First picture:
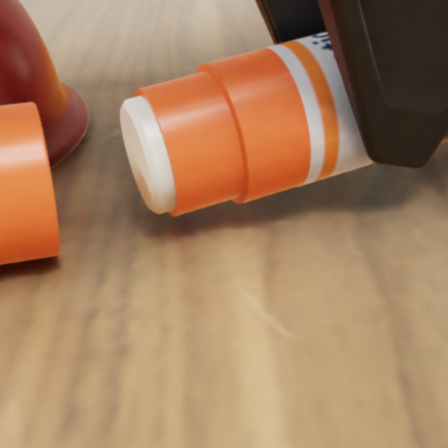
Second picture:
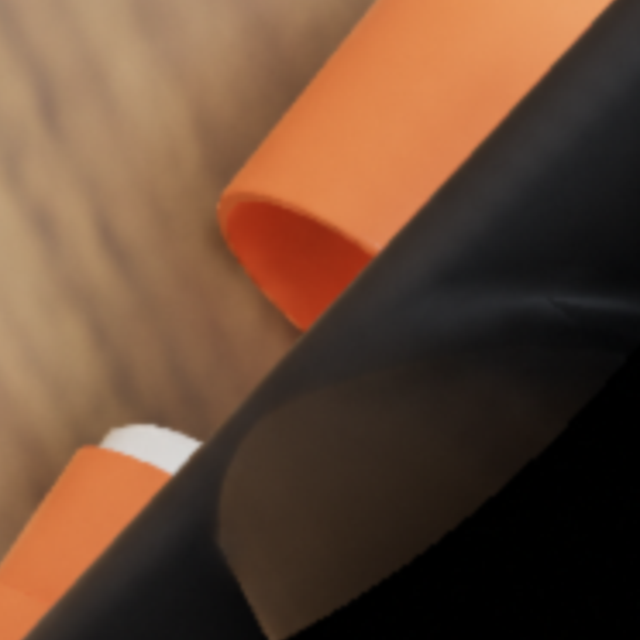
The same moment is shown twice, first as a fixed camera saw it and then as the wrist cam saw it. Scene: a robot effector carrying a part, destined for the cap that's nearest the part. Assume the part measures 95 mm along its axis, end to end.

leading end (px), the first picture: (136, 159)
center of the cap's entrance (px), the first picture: (46, 179)
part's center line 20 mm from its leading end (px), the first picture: (241, 129)
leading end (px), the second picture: (227, 497)
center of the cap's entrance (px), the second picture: (351, 310)
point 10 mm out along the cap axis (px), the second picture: (261, 418)
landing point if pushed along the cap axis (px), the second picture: (371, 325)
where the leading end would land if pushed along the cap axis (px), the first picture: (44, 171)

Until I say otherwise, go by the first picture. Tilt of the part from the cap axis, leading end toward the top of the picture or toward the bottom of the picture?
down

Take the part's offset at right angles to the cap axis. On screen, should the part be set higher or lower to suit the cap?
lower

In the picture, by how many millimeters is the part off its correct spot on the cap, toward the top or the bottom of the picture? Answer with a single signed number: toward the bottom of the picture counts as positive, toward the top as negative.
-1 mm

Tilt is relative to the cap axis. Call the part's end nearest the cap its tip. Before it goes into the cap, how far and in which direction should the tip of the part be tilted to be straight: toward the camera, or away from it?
2° toward the camera

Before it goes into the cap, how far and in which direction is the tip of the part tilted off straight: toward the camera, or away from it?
2° away from the camera
